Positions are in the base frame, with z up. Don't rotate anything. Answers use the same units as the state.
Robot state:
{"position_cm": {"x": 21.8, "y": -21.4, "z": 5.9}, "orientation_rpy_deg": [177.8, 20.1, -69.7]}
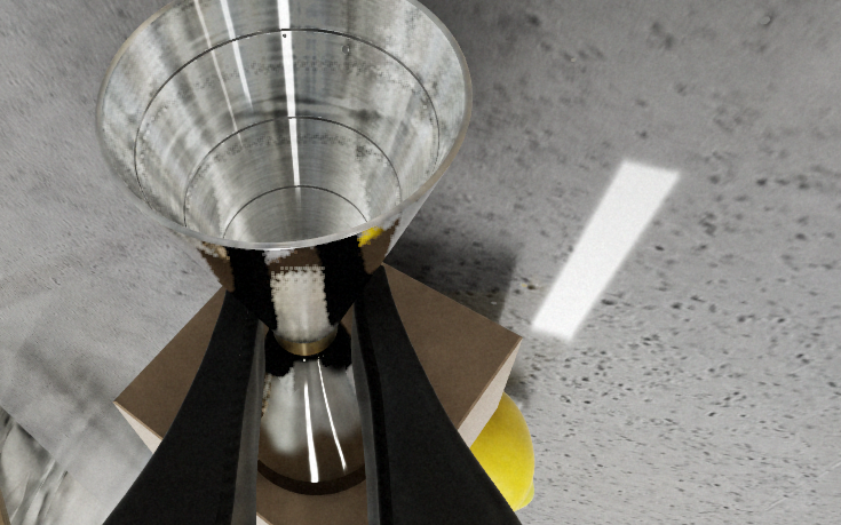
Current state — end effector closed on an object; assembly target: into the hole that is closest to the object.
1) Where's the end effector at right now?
{"x": 21.8, "y": -21.4, "z": 5.9}
